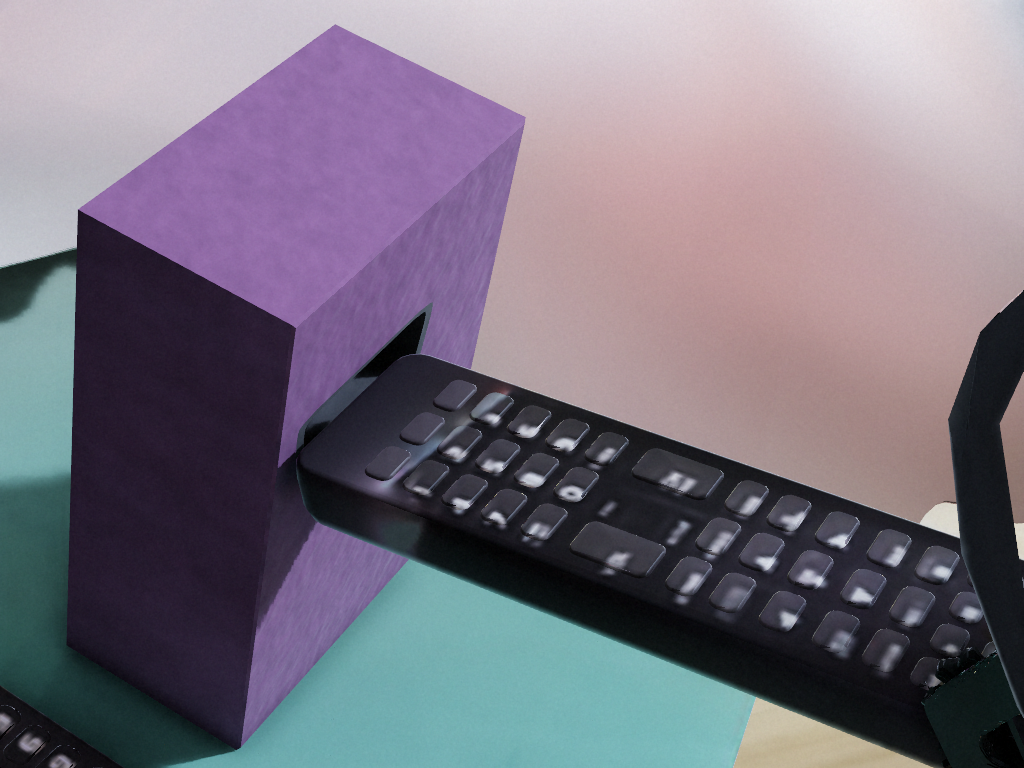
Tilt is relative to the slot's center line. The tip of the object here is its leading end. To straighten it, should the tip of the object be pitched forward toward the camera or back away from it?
The tip should be pitched forward toward the camera.
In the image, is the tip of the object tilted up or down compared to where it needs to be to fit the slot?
down
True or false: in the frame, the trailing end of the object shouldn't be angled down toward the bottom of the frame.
False
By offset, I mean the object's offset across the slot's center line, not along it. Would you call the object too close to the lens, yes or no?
Yes
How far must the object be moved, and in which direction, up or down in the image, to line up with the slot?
8 mm up
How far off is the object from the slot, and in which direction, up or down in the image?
8 mm down
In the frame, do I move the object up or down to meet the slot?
up
